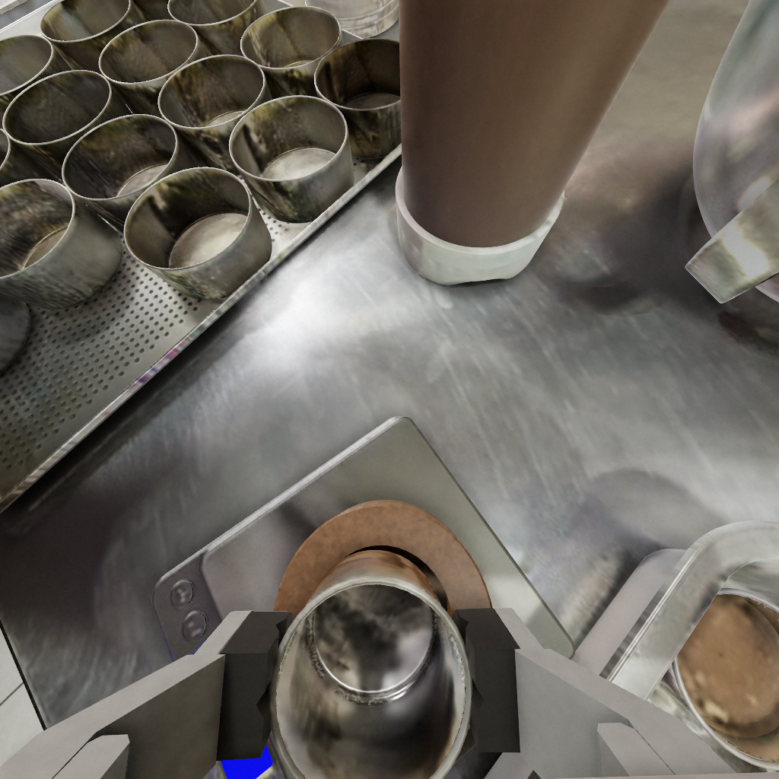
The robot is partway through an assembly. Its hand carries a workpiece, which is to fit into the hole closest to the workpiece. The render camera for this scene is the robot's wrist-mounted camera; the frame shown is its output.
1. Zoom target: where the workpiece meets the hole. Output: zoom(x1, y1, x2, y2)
zoom(290, 430, 590, 730)
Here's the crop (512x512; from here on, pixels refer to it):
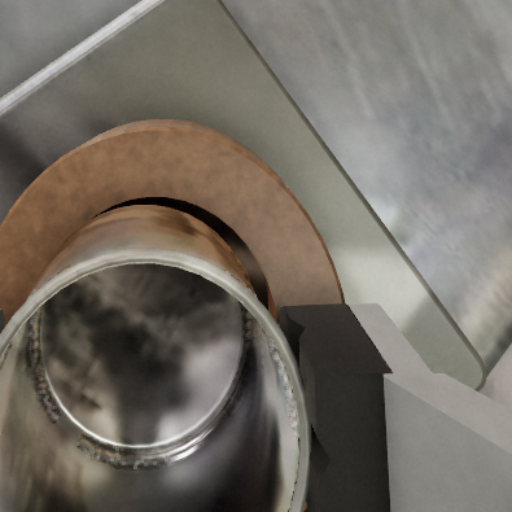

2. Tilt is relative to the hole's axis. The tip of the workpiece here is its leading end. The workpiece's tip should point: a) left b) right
b

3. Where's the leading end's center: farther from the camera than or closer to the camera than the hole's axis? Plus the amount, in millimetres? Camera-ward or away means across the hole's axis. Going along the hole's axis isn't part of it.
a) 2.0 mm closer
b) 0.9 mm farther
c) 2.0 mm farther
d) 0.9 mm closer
a

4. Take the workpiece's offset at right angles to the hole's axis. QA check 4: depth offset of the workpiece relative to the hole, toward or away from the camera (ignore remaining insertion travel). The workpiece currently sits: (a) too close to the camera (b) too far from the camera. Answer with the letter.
a

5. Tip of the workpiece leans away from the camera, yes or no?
No

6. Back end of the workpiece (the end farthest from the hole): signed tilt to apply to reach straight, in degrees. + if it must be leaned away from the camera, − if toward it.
-5°
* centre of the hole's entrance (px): (155, 332)
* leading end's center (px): (142, 325)
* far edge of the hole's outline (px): (126, 484)
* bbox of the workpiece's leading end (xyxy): [27, 201, 255, 459]
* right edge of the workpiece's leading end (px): (254, 349)
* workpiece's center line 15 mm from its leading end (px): (140, 390)
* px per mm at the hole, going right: 5.8
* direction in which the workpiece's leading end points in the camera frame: [-0.04, 0.18, 0.98]
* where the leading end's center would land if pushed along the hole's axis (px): (144, 315)
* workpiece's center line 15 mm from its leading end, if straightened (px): (130, 377)
